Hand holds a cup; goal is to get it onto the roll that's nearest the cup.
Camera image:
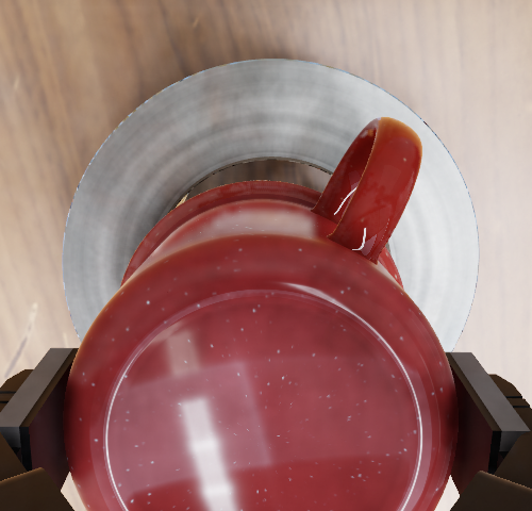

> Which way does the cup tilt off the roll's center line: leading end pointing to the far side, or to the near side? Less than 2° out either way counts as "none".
Far side
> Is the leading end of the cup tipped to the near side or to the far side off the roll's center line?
Far side
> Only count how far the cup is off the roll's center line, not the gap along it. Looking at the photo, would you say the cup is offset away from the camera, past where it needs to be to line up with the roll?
Yes
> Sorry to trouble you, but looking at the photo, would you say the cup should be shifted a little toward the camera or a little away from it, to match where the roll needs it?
toward
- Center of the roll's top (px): (269, 278)
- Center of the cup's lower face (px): (262, 325)
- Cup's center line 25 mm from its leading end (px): (262, 351)
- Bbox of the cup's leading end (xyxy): [118, 180, 406, 459]
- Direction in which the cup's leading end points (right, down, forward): [-0.01, -0.18, 0.98]
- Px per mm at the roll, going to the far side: 2.9
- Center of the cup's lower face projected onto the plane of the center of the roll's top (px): (263, 308)
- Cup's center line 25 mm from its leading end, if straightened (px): (260, 357)
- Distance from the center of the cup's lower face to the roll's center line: 10.8 mm
